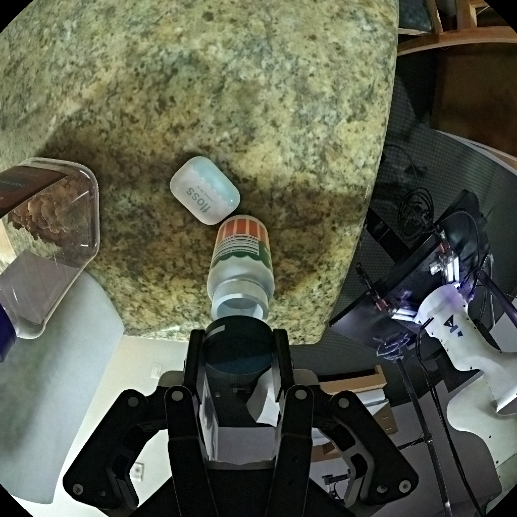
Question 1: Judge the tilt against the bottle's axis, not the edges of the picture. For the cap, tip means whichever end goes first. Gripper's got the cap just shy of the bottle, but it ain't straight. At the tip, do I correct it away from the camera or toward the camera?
Toward
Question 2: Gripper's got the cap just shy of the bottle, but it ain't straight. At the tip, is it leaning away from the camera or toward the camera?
Away
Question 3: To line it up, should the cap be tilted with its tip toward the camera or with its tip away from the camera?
Tilt it 2° with its tip toward the camera.
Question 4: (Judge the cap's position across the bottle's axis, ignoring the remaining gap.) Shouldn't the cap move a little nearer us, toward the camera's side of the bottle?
No
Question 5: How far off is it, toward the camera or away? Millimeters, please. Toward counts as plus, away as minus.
+4.6 mm
